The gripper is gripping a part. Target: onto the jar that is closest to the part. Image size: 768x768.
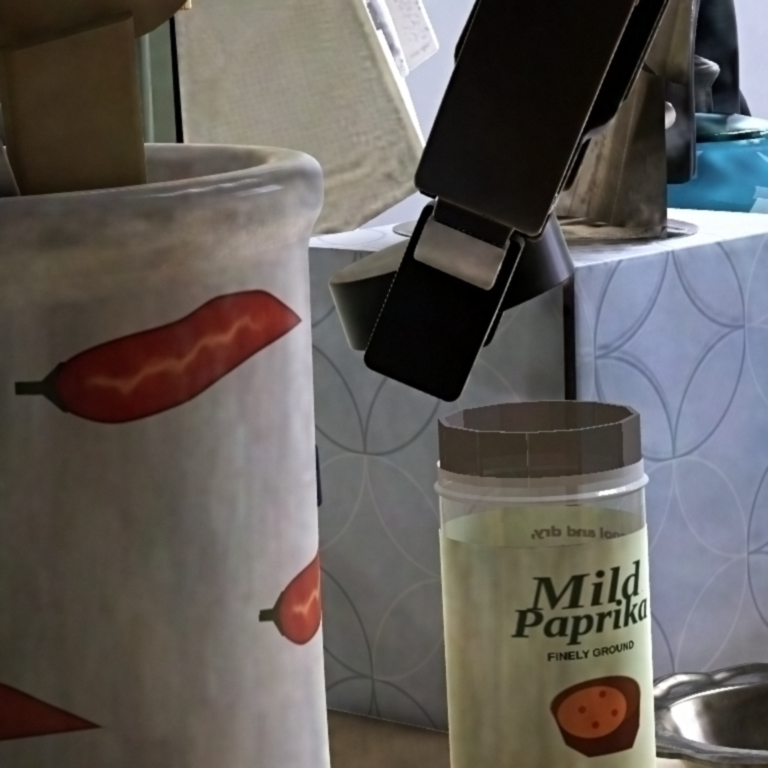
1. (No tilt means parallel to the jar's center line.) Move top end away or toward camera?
away
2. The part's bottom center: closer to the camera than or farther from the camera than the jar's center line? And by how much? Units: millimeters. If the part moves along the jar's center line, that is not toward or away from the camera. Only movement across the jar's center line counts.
closer, 23 mm
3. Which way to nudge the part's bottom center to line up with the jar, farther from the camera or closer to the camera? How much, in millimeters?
farther, 23 mm
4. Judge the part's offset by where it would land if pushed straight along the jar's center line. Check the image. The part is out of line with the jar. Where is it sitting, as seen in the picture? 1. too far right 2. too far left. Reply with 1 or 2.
2
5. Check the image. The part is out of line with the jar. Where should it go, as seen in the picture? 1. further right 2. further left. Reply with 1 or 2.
1
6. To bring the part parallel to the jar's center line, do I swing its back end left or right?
right
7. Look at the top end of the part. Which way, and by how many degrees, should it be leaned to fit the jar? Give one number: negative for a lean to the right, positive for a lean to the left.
-17°
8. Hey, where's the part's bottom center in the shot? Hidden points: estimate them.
[462, 308]
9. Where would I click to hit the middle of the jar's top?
[538, 416]
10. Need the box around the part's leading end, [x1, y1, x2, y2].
[350, 266, 575, 351]
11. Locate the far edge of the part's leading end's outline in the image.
[462, 290]
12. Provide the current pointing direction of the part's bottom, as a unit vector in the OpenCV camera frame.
[0.33, 0.93, 0.16]
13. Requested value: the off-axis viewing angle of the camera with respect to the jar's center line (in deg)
81 deg
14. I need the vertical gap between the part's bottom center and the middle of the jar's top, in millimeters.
28 mm
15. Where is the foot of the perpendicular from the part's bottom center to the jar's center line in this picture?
[533, 292]
